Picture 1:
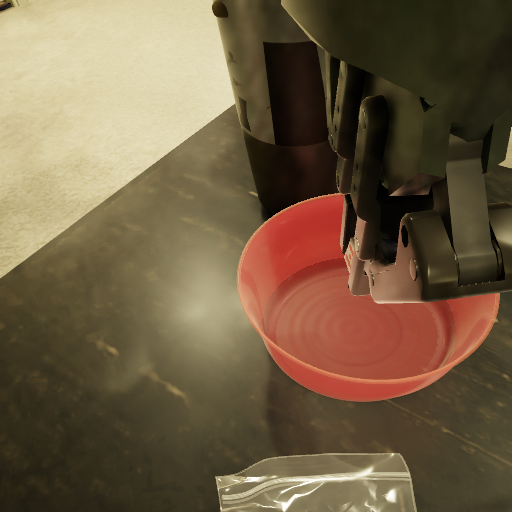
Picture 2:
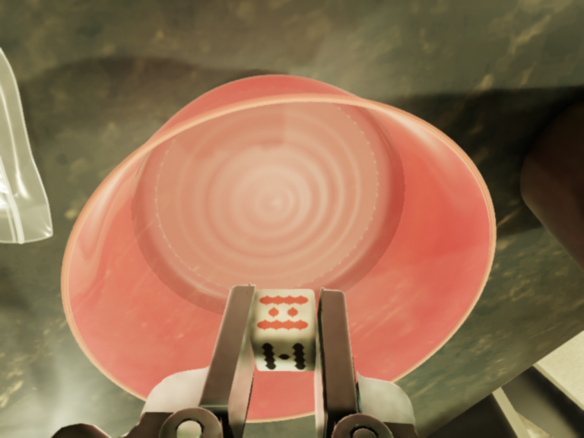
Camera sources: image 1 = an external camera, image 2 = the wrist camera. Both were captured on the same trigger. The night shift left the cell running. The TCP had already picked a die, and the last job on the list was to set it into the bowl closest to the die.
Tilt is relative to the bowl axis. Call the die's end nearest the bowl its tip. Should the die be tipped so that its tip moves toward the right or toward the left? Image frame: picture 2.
Its tip should move toward the left.

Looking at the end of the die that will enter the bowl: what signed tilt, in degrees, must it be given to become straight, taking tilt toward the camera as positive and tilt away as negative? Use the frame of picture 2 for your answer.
-6°

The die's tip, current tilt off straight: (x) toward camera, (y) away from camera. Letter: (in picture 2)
x

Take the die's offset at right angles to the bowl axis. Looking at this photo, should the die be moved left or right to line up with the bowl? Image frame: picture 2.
It should be moved right.

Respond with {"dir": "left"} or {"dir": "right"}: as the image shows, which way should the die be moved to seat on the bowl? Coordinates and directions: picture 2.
{"dir": "right"}
